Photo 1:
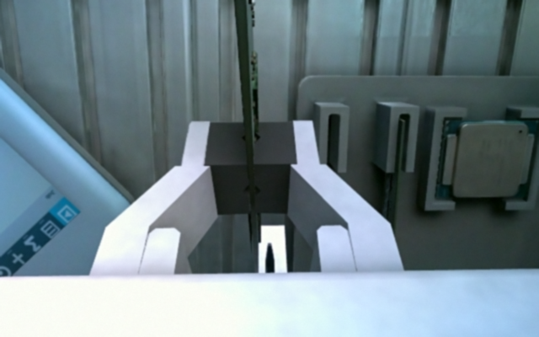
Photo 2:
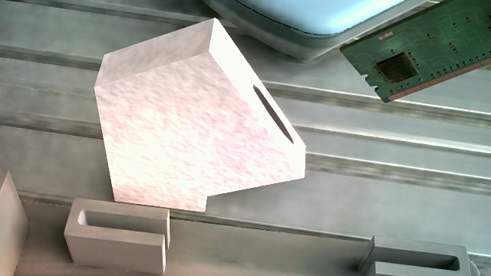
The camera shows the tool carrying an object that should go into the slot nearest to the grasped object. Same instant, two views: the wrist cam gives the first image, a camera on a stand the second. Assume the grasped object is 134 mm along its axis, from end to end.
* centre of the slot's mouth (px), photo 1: [270, 274]
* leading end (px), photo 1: [257, 239]
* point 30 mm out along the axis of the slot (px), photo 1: [271, 239]
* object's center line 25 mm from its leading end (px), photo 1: [255, 212]
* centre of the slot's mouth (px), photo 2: [274, 116]
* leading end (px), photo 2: [363, 76]
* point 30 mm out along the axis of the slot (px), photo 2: [356, 96]
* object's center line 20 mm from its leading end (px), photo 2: [419, 53]
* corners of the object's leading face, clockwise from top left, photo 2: [339, 47], [384, 100], [385, 103], [339, 50]
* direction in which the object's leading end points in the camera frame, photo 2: [-0.79, 0.31, 0.53]
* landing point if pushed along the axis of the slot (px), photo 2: [273, 100]
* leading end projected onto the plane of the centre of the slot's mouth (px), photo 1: [257, 278]
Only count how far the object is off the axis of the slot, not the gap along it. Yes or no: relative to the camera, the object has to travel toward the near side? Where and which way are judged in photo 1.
No
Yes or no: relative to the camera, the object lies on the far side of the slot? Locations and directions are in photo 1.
No
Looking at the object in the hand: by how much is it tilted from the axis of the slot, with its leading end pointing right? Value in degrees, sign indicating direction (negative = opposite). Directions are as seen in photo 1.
0
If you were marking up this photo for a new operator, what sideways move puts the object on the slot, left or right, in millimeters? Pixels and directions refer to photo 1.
Right, 5.9 mm
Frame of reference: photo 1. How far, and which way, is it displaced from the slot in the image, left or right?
5.9 mm left
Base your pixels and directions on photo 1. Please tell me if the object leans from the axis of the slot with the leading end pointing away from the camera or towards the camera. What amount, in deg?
11° away
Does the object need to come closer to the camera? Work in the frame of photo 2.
Yes.
